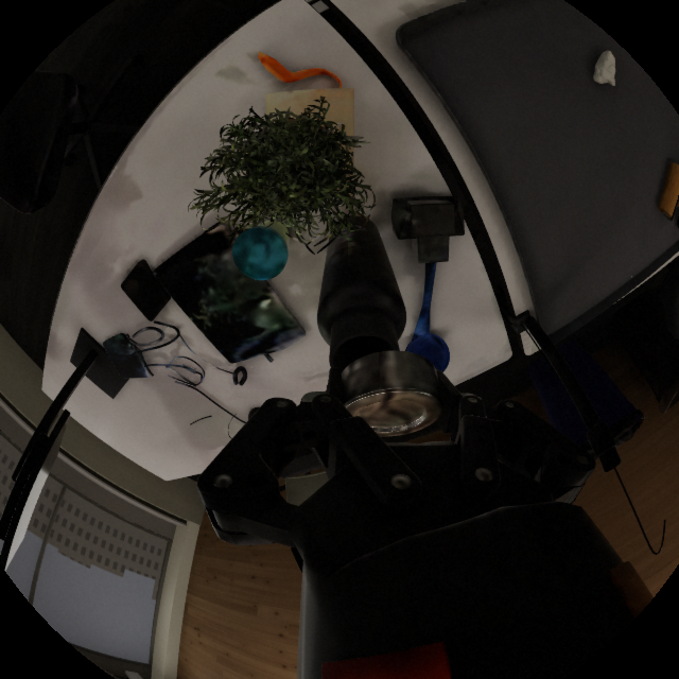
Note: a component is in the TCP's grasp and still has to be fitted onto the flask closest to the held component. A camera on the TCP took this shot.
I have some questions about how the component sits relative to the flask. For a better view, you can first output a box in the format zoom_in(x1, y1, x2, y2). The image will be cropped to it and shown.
zoom_in(280, 250, 460, 430)
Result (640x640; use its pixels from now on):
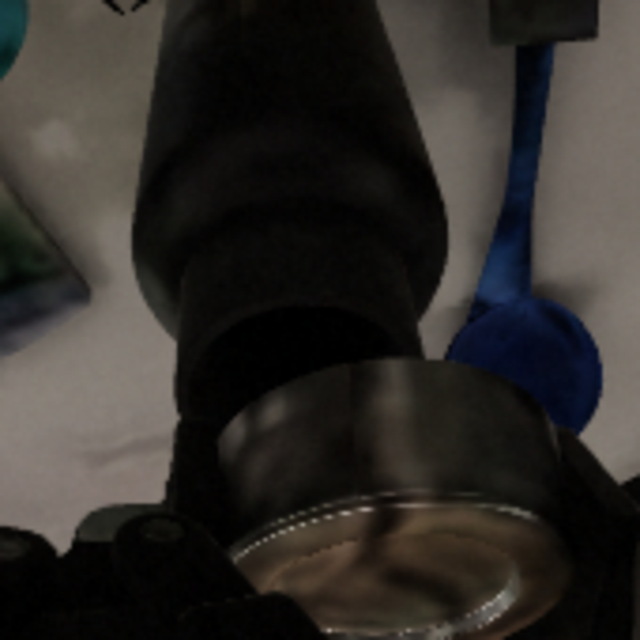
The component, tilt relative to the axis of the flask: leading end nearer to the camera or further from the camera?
nearer
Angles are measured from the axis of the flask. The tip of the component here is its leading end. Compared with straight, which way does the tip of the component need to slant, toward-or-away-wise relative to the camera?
Away from the camera
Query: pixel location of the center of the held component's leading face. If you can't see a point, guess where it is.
(384, 466)
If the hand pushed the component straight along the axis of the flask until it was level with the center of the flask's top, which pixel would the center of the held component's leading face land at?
(367, 354)
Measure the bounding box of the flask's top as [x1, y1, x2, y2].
[173, 293, 429, 481]
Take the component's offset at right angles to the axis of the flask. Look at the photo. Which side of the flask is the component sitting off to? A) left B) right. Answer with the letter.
B
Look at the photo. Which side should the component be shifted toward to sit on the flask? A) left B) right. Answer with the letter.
A
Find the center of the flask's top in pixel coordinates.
(301, 395)
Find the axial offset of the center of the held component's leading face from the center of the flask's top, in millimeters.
28
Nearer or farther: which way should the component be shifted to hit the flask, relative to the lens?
Farther
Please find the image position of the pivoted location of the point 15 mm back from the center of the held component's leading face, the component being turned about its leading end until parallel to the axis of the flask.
(394, 539)
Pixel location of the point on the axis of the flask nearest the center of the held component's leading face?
(310, 508)
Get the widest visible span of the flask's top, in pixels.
256
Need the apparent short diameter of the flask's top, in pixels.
188
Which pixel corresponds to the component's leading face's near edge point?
(376, 355)
